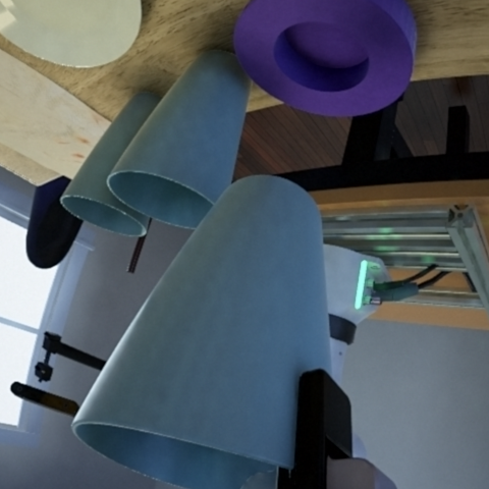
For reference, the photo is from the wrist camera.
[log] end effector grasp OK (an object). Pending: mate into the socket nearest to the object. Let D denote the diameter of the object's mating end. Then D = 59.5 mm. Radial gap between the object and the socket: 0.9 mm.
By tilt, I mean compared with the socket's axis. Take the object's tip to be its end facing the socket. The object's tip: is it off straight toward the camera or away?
Away, by 27°.

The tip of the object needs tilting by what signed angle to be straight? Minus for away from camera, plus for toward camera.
+27°

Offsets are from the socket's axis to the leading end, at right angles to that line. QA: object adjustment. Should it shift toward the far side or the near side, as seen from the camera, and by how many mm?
Near side, 6.2 mm
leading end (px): (269, 216)
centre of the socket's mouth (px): (320, 59)
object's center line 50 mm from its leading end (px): (247, 292)
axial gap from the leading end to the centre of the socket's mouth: 111.5 mm
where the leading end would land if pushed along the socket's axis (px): (317, 65)
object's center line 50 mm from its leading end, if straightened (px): (242, 311)
